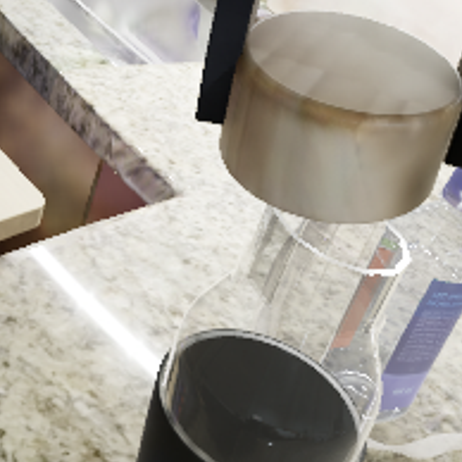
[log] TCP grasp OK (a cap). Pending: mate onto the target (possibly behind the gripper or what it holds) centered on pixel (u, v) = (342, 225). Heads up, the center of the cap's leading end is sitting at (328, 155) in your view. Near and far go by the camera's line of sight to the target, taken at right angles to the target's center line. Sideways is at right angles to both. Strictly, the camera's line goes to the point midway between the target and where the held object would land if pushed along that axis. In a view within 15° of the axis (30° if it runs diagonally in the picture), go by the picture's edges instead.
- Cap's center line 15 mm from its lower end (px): (345, 93)

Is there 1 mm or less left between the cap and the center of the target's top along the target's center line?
No
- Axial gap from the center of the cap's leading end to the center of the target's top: 29 mm
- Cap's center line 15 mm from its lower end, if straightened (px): (360, 94)
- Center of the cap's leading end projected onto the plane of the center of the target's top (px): (276, 267)

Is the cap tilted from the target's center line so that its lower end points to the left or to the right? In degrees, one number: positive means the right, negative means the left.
11

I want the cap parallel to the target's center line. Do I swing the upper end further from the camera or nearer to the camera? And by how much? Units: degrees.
Further, 11°

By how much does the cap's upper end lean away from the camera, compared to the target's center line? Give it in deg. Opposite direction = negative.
-11

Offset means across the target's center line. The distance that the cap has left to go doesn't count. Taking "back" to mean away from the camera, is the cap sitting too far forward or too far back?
too far forward

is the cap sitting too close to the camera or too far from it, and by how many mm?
too close to the camera, 36 mm
